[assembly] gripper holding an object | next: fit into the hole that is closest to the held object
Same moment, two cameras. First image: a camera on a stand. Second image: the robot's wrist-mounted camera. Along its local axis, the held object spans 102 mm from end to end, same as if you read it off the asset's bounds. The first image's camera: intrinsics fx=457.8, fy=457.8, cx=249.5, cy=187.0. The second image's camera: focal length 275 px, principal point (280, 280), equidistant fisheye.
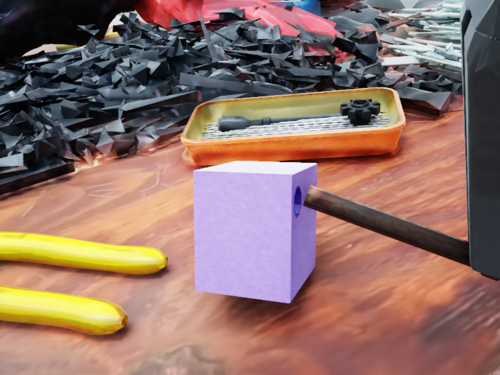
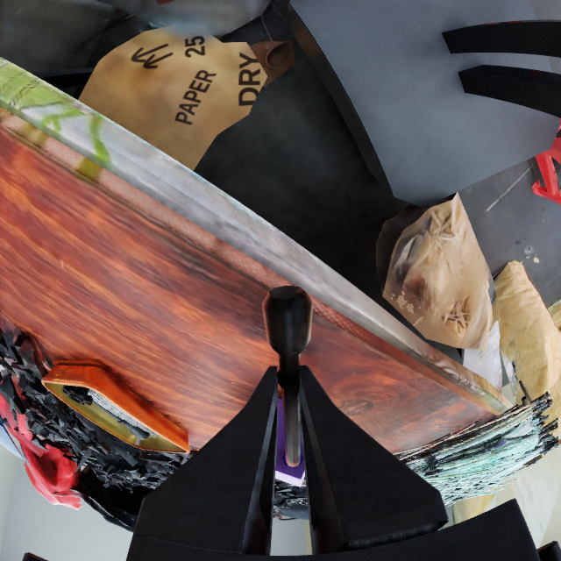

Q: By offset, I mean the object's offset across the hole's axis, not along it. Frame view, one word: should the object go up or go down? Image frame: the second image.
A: up
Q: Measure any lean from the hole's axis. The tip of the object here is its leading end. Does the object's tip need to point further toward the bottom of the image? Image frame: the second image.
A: No
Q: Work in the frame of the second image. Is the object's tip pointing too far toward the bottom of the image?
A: Yes
